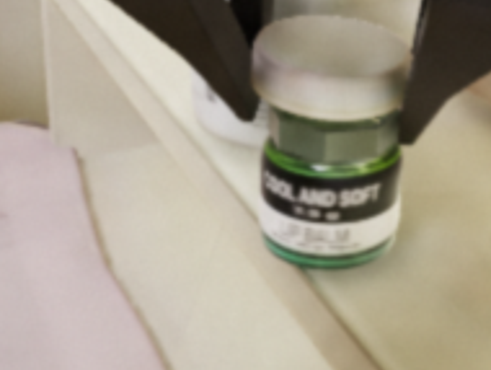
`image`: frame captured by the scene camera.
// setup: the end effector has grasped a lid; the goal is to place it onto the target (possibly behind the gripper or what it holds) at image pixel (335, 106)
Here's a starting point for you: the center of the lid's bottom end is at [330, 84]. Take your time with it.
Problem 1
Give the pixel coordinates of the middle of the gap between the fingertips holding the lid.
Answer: [331, 109]

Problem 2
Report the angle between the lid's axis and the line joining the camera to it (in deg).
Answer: 64

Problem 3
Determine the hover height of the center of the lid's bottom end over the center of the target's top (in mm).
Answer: 4.3

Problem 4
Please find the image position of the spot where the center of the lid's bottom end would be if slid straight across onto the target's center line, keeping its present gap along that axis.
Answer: [336, 86]

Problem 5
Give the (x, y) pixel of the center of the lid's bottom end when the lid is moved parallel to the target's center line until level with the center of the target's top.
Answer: [329, 103]

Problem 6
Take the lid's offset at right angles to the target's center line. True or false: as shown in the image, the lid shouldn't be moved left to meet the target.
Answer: True

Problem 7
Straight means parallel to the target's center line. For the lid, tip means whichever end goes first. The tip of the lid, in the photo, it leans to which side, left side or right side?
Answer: left

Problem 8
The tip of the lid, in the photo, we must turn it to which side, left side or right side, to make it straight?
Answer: right

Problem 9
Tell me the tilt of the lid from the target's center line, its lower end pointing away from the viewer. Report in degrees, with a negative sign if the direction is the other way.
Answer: 5

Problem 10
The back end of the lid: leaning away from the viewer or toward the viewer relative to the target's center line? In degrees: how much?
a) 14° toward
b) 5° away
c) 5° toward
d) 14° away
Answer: c
